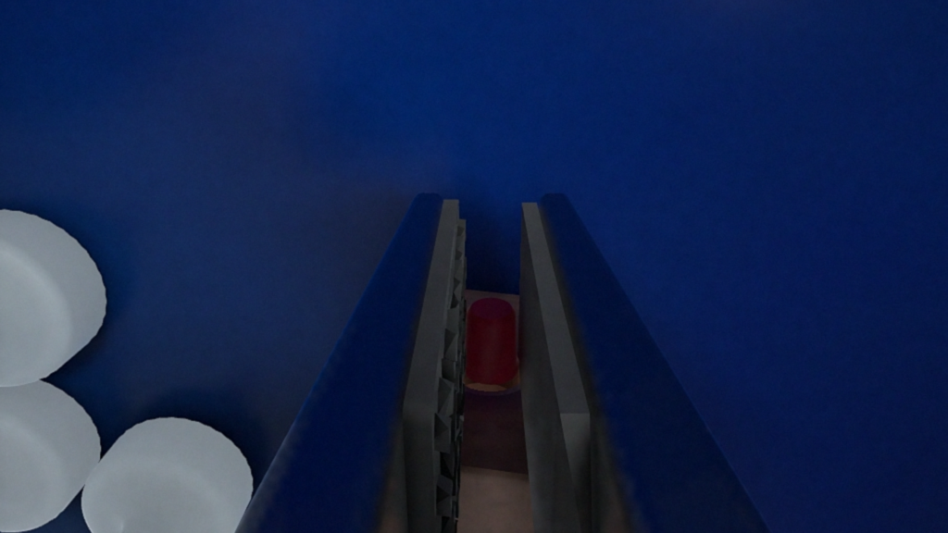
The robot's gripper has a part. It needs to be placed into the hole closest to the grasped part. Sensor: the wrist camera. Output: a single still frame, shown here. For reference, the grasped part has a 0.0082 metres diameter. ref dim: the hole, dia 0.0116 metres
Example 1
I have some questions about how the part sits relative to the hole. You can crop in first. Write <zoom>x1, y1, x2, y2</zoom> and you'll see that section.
<zoom>320, 210, 590, 480</zoom>
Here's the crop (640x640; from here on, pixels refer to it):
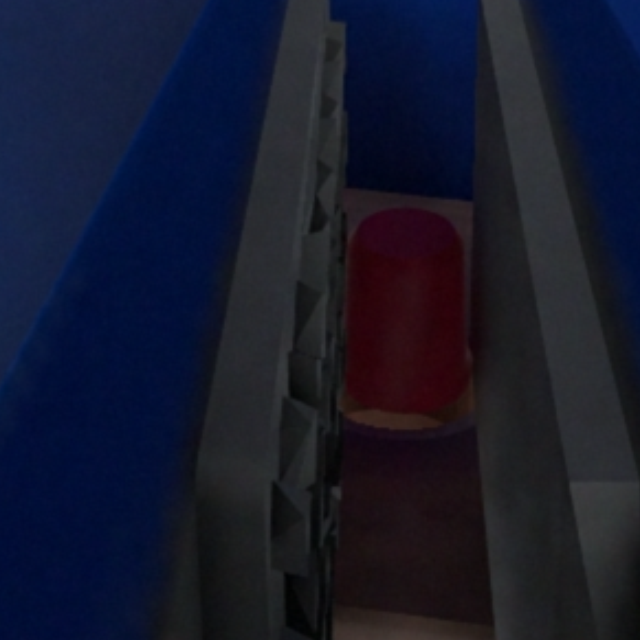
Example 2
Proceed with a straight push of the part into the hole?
No. Tilt the part's rear end 3 degrees to the right and 5 degrees further from the camera, pivoting on its leading end. Move the part 7.9 mm further from the camera. Then guide it straight in.
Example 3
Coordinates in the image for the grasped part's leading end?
(404, 373)
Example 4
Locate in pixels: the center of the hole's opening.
(396, 380)
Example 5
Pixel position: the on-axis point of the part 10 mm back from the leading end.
(405, 232)
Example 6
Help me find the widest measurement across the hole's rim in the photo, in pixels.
173 px
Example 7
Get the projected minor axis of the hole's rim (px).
91 px
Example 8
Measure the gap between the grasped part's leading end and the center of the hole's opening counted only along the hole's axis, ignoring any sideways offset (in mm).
5.4 mm
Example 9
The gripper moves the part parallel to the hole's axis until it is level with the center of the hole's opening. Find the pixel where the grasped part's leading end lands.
(398, 447)
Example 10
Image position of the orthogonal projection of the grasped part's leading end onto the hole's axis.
(401, 310)
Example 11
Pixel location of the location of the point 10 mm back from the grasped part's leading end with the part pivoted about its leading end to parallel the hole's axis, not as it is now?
(416, 226)
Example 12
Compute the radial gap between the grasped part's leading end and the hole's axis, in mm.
7.9 mm
